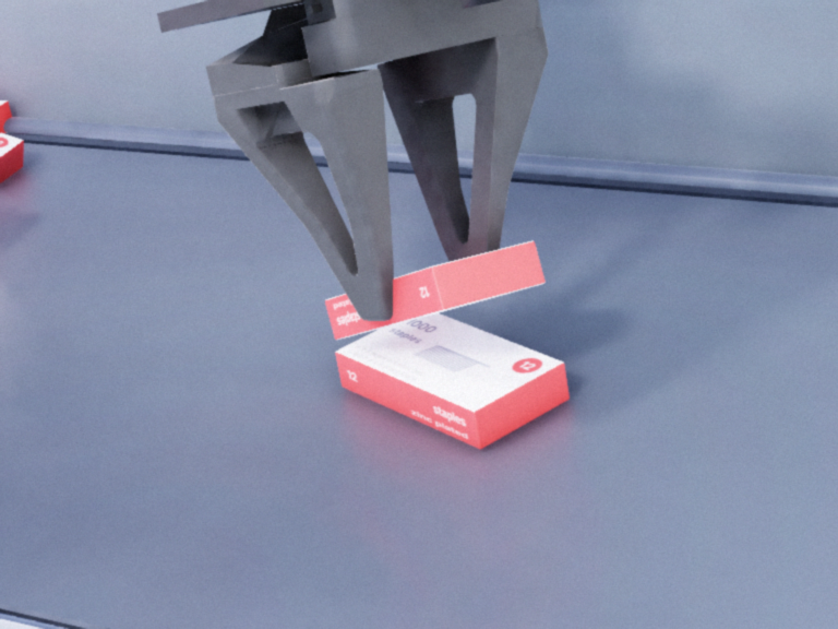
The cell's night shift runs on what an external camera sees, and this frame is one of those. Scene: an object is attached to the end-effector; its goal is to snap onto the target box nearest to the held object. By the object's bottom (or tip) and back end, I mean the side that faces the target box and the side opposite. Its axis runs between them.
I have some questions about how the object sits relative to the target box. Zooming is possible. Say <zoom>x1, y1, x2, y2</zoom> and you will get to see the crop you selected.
<zoom>160, 70, 620, 530</zoom>
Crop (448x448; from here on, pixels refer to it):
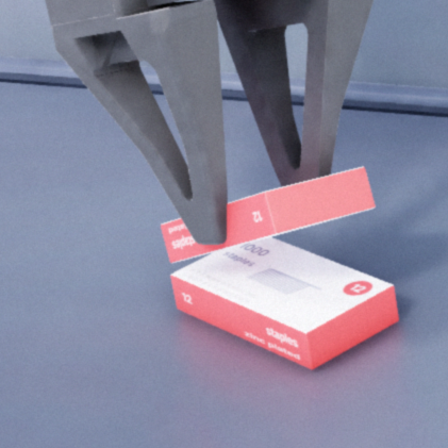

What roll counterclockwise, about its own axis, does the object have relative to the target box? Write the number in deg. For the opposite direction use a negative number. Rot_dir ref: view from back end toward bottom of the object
-4

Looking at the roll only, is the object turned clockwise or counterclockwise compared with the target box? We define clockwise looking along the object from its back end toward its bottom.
Clockwise

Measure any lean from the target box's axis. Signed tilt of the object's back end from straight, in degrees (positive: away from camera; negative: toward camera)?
+26°

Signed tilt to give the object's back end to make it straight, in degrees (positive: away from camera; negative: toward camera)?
-26°

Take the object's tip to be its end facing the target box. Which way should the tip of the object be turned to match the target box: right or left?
Left

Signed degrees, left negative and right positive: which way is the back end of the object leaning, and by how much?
-5°

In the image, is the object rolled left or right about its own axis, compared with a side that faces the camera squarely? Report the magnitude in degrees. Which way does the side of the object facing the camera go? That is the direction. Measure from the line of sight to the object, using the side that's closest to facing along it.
Right, 31°

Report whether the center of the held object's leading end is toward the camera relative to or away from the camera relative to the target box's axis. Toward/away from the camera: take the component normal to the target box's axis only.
Toward

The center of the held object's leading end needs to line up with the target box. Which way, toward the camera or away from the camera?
Away
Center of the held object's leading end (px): x=270, y=236
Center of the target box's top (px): x=279, y=278
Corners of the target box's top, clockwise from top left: x=167, y=273, x=255, y=228, x=396, y=284, x=305, y=334
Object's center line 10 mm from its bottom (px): x=261, y=205
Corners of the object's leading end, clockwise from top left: x=169, y=263, x=275, y=234, x=376, y=207, x=264, y=238
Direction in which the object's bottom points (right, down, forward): [0.26, 0.97, -0.01]
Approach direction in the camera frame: [0.16, 0.89, 0.44]
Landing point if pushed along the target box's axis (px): x=278, y=285
